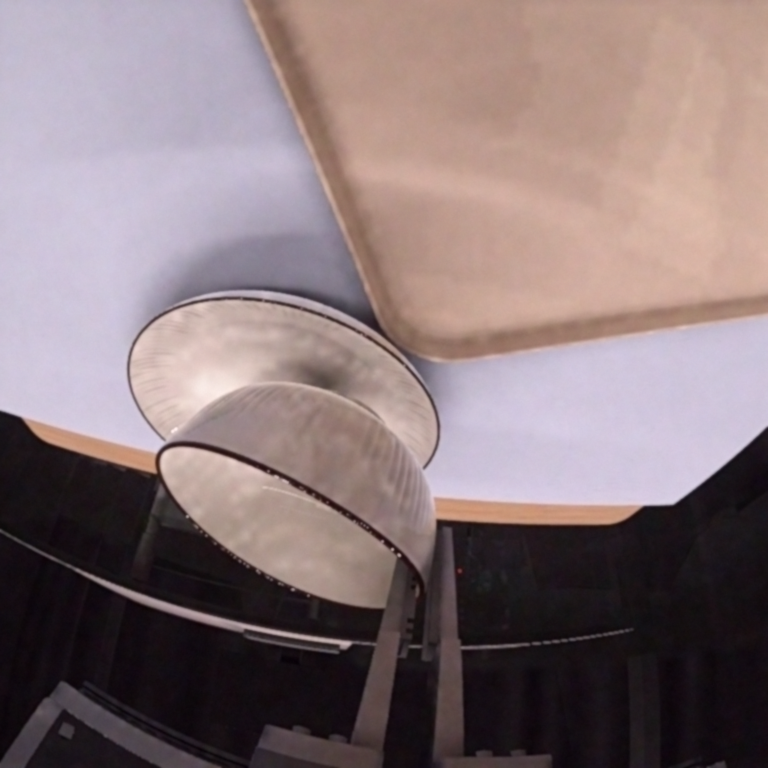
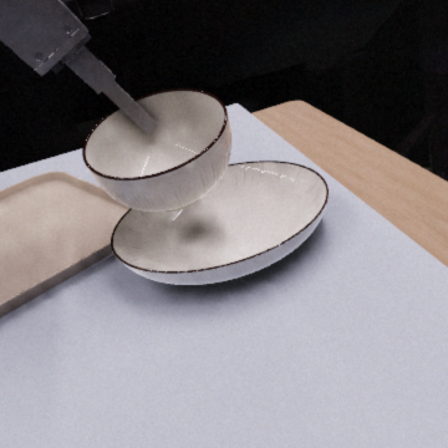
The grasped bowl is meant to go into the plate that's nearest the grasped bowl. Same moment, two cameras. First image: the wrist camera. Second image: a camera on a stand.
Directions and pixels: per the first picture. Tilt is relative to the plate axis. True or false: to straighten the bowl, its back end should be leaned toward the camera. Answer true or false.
false

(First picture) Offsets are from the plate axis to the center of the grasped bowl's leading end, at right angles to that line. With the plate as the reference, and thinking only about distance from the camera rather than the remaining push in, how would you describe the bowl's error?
Closer to the camera than the target

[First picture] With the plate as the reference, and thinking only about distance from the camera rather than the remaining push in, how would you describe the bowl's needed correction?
Further from the camera

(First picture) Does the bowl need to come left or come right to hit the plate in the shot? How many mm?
Left, 33.4 mm

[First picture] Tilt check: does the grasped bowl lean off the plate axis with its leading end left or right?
right
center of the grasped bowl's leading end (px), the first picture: (341, 432)
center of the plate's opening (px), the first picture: (274, 432)
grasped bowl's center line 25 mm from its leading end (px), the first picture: (318, 472)
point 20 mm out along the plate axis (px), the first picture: (265, 463)
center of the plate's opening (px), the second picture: (219, 207)
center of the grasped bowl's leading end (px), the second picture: (179, 189)
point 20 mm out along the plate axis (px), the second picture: (213, 185)
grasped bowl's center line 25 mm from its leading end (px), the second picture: (170, 167)
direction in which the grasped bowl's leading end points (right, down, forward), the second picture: [0.18, 0.73, 0.66]
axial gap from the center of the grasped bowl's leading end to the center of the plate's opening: 10.1 mm
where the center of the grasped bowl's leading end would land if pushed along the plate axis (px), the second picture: (182, 200)
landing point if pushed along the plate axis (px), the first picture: (343, 415)

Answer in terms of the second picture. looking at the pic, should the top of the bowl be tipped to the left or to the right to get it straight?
right

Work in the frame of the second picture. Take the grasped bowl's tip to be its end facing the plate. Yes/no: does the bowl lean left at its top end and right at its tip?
yes

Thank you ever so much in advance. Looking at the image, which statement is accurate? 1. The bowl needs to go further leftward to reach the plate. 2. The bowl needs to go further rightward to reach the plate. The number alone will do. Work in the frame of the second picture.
2
